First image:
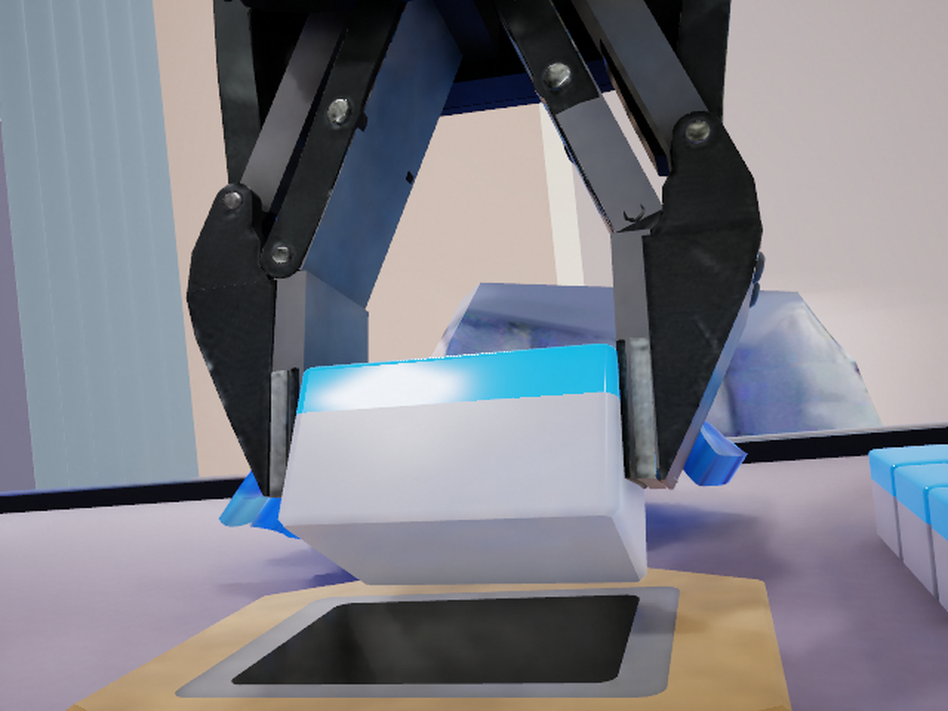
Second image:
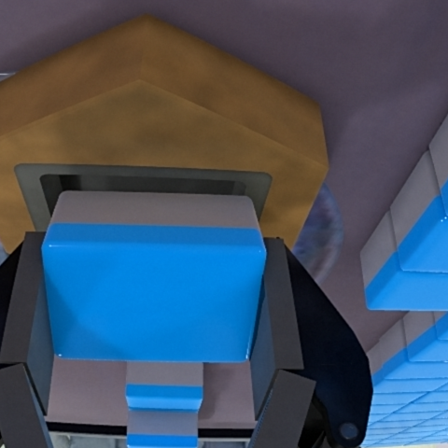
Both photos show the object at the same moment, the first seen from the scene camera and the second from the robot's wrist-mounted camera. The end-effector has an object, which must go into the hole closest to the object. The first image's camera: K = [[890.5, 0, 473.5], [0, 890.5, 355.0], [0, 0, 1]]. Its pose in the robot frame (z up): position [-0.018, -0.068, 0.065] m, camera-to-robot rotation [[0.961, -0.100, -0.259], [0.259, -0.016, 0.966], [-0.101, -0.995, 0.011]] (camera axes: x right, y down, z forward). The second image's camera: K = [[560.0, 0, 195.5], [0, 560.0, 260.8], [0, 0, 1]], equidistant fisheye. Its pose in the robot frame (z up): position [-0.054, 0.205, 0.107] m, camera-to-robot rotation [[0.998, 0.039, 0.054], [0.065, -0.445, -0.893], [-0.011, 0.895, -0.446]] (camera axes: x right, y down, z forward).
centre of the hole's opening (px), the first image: (451, 635)
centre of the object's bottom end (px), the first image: (470, 555)
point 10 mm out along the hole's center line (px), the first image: (444, 571)
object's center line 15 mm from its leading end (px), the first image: (476, 466)
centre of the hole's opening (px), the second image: (143, 216)
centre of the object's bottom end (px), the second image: (154, 249)
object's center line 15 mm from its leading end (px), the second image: (153, 281)
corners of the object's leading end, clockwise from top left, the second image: (58, 188), (253, 194), (238, 302), (67, 298)
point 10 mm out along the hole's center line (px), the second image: (141, 246)
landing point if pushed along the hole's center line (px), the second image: (156, 213)
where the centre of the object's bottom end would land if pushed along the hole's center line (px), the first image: (478, 630)
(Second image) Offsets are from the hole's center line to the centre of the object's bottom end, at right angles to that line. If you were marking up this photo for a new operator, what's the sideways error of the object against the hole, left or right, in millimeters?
Right, 4 mm
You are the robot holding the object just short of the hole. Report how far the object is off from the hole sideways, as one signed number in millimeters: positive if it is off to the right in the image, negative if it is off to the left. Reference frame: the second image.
+4 mm
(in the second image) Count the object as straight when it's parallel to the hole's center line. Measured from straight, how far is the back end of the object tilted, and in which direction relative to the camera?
29.6°, toward the camera
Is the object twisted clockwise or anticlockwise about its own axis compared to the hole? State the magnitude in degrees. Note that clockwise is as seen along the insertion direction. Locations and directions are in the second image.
0.3° clockwise
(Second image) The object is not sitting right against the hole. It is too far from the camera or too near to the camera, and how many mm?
Too near to the camera, by 2 mm.
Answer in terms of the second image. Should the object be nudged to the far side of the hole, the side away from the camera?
Yes
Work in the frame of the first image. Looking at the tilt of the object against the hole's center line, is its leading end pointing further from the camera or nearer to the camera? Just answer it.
nearer
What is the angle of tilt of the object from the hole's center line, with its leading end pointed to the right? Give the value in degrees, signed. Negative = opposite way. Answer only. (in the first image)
-9.7
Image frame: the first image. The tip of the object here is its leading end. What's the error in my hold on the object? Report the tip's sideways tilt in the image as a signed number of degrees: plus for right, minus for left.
-9.7°
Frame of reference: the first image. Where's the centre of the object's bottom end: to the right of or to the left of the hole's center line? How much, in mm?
4 mm right
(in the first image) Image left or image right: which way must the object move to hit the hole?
Image left
